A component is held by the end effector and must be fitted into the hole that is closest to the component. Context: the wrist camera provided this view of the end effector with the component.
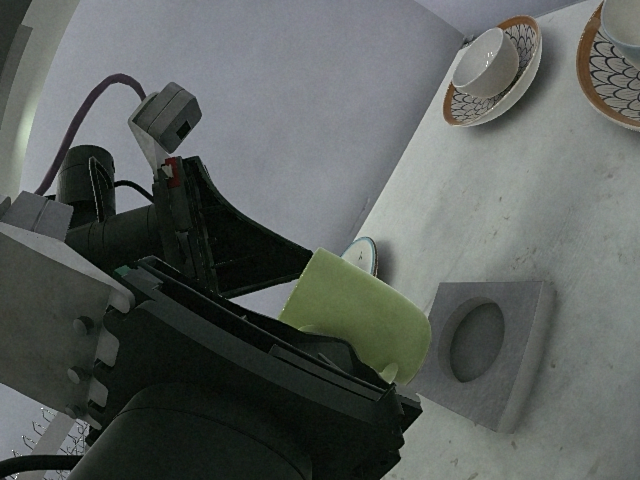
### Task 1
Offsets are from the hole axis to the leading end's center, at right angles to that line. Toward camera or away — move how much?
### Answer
9.3 mm toward the camera.
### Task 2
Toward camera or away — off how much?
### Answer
9.3 mm away from the camera.
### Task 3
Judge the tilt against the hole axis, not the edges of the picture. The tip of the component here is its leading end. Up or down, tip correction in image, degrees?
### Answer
Up 5°
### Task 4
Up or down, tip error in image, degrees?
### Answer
Down 5°
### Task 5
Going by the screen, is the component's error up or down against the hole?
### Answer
The error is down on the screen.
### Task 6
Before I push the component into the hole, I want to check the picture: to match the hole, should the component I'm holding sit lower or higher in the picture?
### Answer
higher
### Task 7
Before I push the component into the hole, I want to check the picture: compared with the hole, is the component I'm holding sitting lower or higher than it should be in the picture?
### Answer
lower
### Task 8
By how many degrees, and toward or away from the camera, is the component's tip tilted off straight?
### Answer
15 degrees, toward the camera.
